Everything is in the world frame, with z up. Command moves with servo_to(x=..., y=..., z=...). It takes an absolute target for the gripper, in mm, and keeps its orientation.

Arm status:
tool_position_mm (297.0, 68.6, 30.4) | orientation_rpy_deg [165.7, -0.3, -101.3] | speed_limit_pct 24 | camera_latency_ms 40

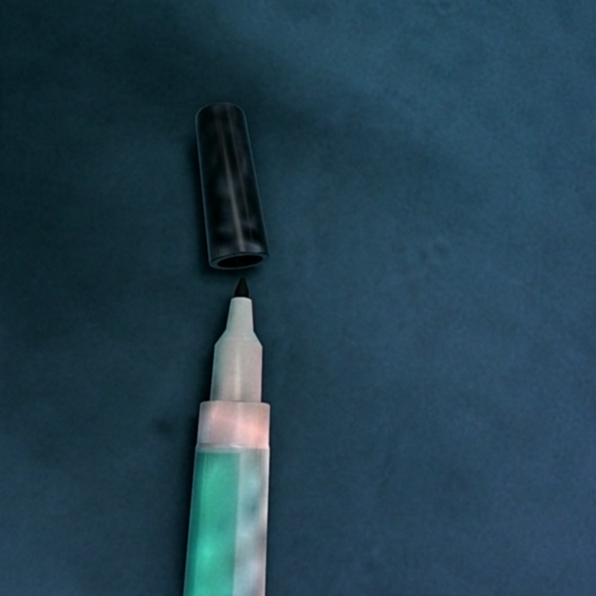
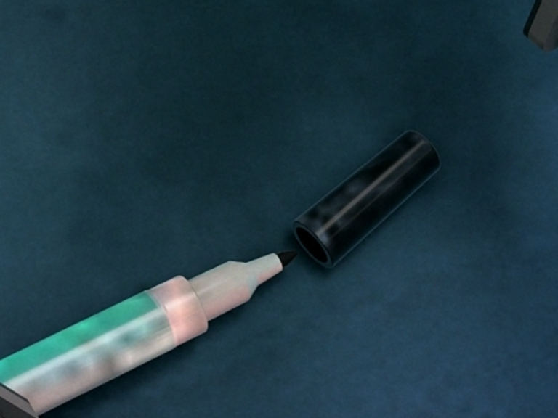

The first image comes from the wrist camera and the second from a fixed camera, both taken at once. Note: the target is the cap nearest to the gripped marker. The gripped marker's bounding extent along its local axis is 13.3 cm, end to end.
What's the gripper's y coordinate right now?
68.6

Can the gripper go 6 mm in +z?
servo_to(x=297.0, y=68.6, z=36.4)
